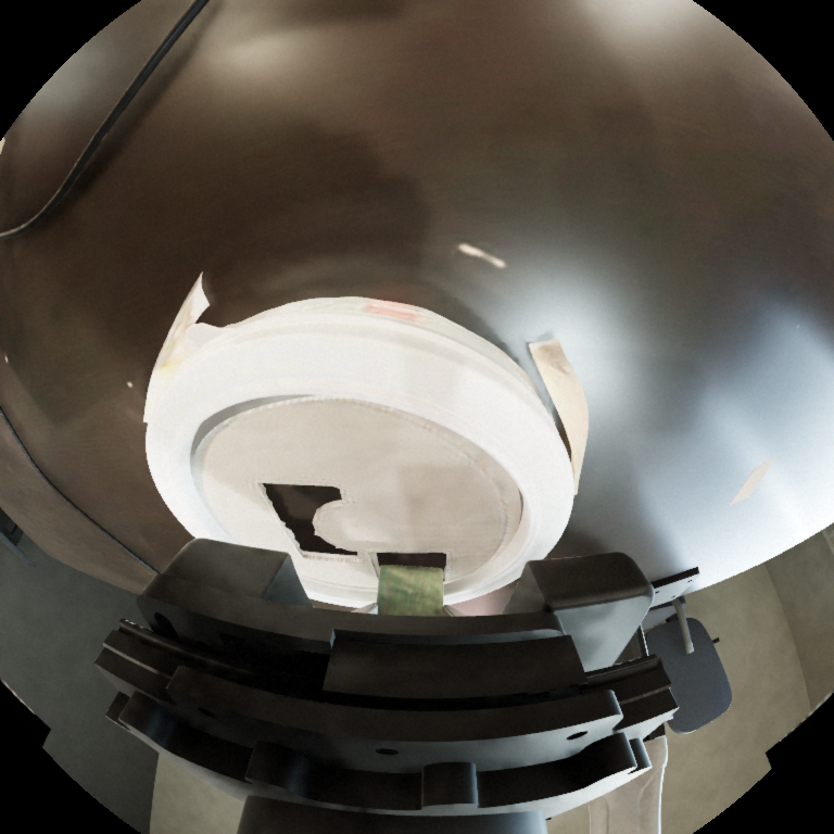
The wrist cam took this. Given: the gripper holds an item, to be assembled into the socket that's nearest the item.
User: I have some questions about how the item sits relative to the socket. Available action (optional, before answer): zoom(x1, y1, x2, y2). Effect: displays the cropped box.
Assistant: zoom(330, 520, 480, 670)
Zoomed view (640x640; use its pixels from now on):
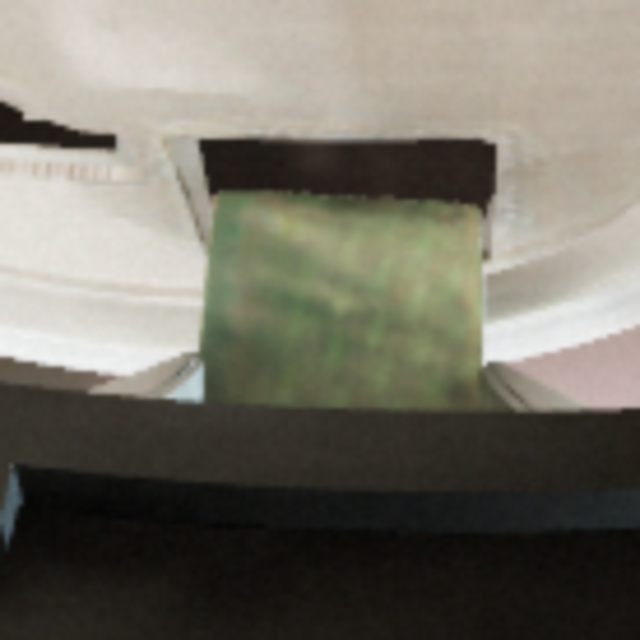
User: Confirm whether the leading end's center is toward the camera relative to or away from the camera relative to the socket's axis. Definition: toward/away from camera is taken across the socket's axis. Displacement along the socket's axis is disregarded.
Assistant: Away
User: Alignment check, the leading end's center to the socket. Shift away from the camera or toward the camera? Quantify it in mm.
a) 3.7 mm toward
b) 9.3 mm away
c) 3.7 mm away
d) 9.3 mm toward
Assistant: a
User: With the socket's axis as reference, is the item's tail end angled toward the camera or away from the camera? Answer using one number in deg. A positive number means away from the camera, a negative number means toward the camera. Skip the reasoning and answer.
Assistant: 0
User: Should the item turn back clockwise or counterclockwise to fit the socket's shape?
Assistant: counterclockwise
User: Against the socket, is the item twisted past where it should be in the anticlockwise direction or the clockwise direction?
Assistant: clockwise
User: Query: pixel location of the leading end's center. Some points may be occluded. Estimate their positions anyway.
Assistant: (342, 245)
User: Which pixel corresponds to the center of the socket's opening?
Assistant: (340, 207)
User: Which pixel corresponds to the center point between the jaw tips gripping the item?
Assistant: (332, 388)
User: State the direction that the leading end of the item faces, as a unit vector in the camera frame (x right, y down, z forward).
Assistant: [0.03, -0.63, 0.78]
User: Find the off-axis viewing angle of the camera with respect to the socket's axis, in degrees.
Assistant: 65
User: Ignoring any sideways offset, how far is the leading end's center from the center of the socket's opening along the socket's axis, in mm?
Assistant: 3.4 mm
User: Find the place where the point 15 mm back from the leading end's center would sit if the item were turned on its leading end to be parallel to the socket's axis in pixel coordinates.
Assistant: (337, 361)
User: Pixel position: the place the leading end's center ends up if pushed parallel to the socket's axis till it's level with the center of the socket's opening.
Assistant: (343, 220)
